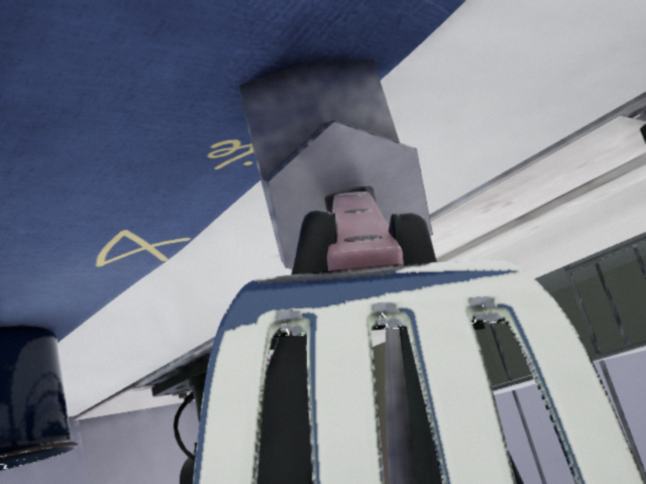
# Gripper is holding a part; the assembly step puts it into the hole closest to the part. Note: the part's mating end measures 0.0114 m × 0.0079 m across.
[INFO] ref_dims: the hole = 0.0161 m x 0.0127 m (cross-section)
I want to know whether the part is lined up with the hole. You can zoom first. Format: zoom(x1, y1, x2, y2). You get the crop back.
zoom(300, 150, 410, 260)
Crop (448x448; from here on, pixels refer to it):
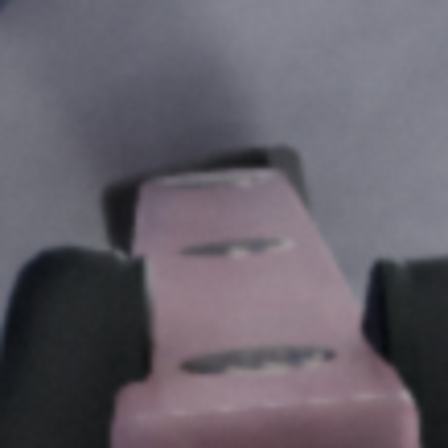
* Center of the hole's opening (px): (212, 238)
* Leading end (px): (215, 218)
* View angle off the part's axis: 5.3°
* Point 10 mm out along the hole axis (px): (237, 247)
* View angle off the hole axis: 11.6°
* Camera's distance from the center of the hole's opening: 22.6 cm
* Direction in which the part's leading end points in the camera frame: [0.02, -0.14, 0.99]
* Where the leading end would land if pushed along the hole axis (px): (214, 218)
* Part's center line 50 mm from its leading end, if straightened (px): (370, 272)
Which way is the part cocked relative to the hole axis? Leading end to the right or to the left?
Right
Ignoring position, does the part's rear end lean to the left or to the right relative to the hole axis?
Left
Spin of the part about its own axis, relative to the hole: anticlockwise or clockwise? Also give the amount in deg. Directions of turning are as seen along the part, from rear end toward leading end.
Clockwise, 6.8°
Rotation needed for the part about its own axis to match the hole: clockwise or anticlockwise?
Anticlockwise
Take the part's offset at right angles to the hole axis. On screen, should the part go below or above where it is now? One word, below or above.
below
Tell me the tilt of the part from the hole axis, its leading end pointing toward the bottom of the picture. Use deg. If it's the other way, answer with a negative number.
-1.4
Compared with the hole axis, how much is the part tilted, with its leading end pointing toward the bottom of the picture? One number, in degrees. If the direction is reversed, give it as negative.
-1.4
